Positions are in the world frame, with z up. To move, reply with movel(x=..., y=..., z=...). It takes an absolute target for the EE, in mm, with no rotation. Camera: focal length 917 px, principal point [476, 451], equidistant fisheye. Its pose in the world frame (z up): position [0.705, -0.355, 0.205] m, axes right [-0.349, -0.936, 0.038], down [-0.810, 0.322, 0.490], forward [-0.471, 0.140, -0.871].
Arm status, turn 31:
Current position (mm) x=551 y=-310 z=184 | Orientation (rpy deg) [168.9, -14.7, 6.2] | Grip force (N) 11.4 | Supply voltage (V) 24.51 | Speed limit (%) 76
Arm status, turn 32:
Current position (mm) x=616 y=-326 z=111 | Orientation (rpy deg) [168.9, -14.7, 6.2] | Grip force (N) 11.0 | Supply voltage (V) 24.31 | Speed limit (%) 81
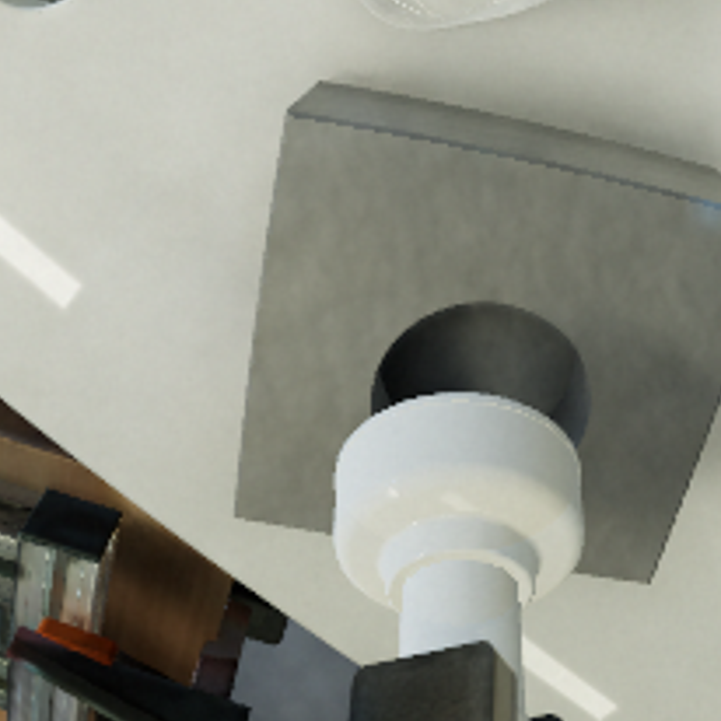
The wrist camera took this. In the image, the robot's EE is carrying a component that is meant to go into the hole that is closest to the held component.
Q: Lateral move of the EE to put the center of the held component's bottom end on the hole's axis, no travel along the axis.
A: movel(x=617, y=-332, z=111)
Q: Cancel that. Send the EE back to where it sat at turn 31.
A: movel(x=551, y=-310, z=184)
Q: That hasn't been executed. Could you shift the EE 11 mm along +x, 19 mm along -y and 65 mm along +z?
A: movel(x=627, y=-345, z=176)
